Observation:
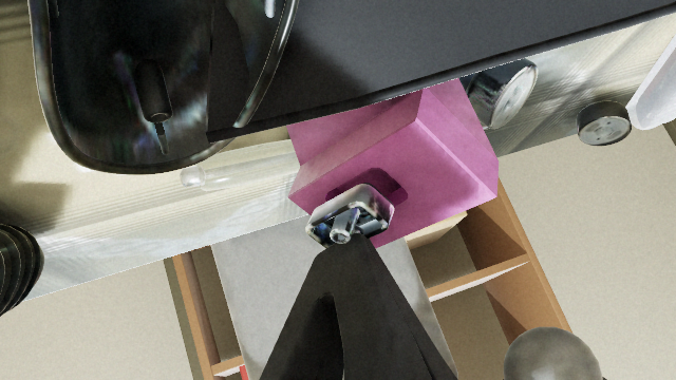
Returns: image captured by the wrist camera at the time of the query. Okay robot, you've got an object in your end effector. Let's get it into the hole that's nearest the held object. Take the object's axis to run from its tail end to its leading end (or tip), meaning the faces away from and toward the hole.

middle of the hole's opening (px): (365, 197)
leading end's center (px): (353, 207)
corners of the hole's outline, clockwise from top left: (320, 196), (377, 164), (414, 197), (356, 225)
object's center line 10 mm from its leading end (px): (343, 241)
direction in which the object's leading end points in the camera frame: [0.22, -0.73, 0.65]
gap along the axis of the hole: 6.3 mm
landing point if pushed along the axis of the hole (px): (358, 188)
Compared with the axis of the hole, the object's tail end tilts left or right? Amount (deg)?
right, 1°
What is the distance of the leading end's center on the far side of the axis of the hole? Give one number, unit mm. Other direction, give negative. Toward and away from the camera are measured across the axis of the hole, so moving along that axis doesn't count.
-2.5
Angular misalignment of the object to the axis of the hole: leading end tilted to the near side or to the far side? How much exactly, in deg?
0°
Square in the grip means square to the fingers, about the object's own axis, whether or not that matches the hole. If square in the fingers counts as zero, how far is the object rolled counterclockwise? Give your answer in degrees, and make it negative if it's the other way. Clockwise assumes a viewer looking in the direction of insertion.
0
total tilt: 1°
